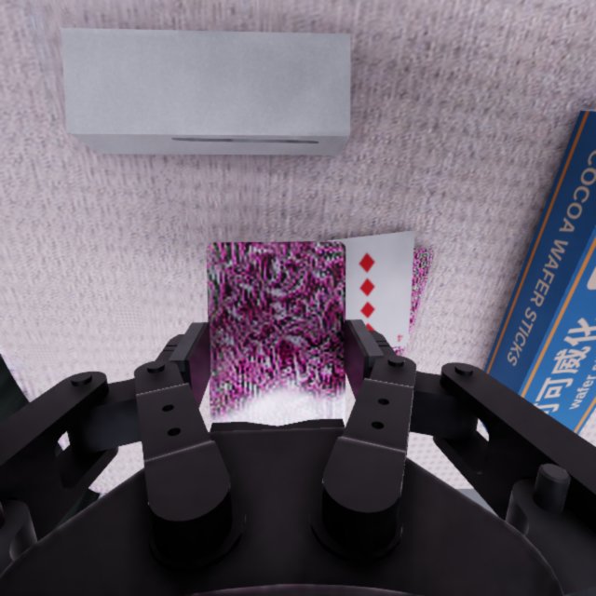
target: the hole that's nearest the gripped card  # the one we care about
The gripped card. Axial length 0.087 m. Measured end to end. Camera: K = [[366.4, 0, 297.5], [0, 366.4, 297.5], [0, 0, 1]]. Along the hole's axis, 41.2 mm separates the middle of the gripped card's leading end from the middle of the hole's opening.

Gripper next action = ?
Move the gripped card 12 mm left and 4 mm farther from the camera. Then slide it straight in.
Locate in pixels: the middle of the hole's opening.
[246, 140]
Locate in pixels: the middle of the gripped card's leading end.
[276, 241]
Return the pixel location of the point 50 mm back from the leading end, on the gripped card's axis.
[278, 362]
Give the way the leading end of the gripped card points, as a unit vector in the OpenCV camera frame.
[-0.01, -1.00, -0.07]
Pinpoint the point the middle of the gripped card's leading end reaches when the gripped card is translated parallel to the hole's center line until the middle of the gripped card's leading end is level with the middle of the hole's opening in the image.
[275, 138]
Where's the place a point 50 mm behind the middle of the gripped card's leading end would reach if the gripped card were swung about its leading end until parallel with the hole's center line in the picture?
[278, 362]
